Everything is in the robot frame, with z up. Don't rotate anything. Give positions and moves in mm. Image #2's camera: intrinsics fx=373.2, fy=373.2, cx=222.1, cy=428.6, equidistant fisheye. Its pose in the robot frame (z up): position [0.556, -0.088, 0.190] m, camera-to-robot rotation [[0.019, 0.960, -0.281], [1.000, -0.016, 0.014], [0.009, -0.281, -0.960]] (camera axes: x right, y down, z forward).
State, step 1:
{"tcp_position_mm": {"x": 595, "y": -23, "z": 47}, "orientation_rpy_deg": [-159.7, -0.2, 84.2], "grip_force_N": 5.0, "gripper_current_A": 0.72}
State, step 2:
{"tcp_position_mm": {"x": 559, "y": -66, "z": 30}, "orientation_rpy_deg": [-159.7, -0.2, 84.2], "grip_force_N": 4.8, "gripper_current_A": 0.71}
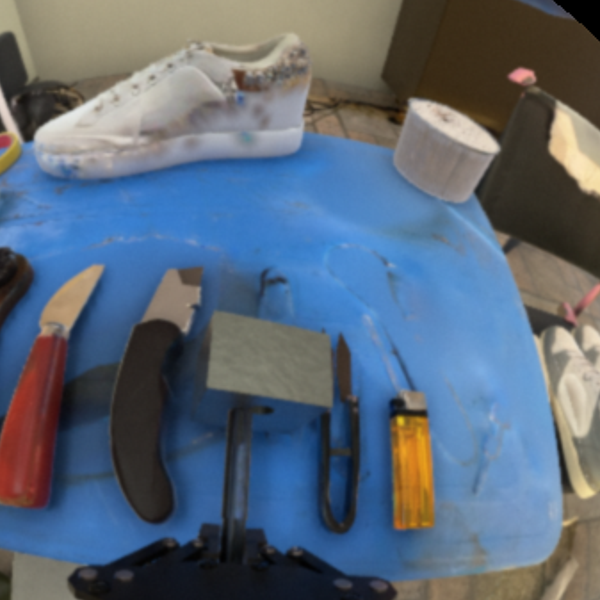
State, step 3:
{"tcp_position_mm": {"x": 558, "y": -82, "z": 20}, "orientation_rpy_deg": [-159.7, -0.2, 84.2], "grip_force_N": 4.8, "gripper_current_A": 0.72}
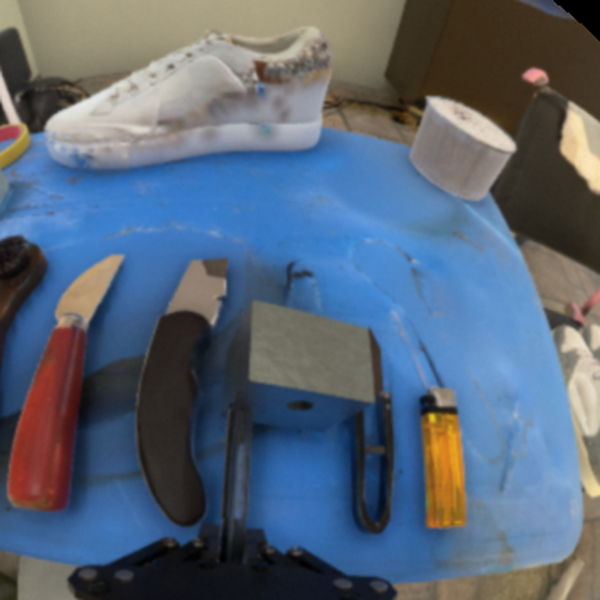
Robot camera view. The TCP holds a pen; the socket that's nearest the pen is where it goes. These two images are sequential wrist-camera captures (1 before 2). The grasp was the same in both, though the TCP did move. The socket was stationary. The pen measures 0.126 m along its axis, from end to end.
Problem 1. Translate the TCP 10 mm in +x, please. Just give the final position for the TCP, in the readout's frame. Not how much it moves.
{"x": 568, "y": -82, "z": 20}
